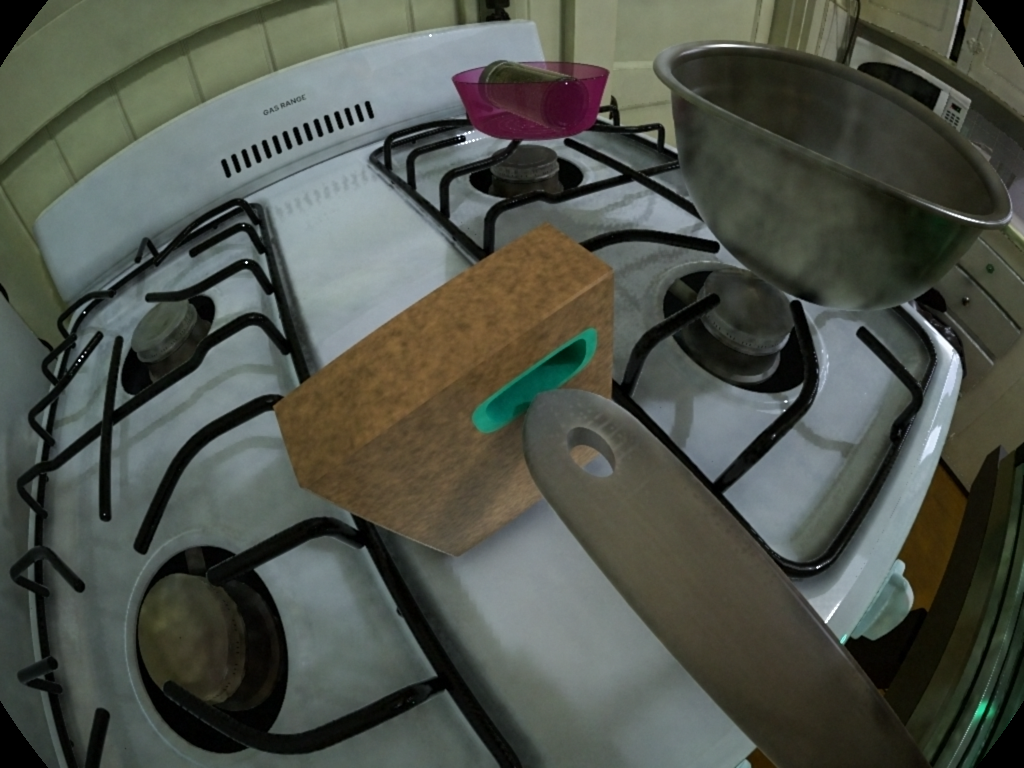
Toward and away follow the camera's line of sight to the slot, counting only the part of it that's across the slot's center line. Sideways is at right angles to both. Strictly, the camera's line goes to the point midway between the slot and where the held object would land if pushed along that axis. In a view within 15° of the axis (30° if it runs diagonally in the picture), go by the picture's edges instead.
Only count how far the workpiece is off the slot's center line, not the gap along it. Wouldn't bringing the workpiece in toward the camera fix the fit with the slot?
Yes
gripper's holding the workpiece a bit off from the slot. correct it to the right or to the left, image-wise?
to the right
